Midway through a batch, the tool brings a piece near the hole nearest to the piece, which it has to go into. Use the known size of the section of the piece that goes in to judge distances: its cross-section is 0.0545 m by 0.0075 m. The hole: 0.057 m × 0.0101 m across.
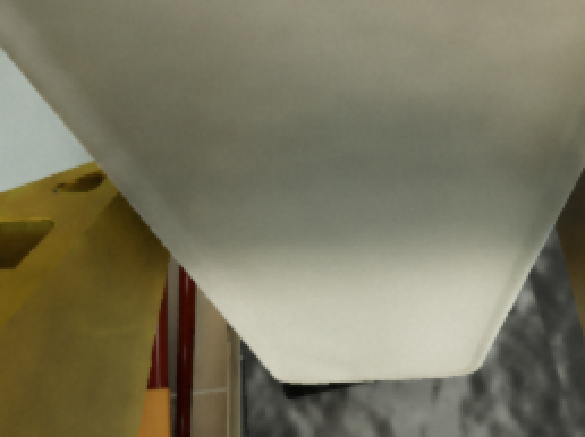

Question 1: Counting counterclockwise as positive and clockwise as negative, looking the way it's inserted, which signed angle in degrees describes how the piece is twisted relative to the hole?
-7°
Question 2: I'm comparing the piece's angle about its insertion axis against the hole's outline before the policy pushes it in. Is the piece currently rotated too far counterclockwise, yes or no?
No.
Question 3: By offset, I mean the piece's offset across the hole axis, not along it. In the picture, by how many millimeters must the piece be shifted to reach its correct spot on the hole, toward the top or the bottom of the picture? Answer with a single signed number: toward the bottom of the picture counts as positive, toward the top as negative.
-3 mm
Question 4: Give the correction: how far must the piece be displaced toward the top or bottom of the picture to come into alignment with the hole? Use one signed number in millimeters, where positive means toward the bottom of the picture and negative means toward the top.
-3 mm
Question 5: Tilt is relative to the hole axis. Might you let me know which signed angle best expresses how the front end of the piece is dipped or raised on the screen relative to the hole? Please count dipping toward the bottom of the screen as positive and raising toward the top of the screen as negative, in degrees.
+5°
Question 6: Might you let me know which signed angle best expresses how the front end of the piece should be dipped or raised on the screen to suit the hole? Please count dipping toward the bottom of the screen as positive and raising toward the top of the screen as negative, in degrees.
-5°
